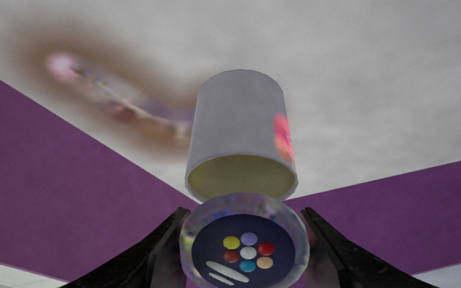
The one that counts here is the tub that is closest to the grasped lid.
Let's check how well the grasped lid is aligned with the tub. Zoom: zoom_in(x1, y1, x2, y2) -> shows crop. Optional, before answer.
zoom_in(150, 68, 370, 288)
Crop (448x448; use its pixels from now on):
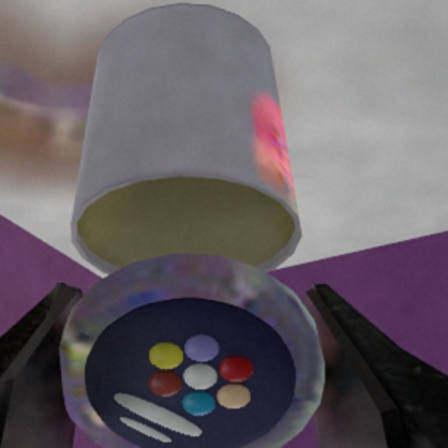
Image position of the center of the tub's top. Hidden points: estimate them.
x=185, y=239
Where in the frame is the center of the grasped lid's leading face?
x=189, y=360
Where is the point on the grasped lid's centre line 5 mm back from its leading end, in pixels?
x=189, y=380
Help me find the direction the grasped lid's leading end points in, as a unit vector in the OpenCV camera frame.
[0.03, -0.46, 0.89]
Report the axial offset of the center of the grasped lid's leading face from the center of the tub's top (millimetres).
21 mm
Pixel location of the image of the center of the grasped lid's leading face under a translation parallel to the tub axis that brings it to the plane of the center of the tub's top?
x=188, y=260
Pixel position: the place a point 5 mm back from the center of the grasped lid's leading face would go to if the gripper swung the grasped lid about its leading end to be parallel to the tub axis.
x=189, y=388
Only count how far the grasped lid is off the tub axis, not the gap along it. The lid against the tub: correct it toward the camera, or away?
toward the camera
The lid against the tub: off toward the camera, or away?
away
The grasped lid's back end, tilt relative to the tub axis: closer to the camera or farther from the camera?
closer
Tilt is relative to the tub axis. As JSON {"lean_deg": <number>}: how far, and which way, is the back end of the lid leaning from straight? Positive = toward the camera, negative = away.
{"lean_deg": 26}
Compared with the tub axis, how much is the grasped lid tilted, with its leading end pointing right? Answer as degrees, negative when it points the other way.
0
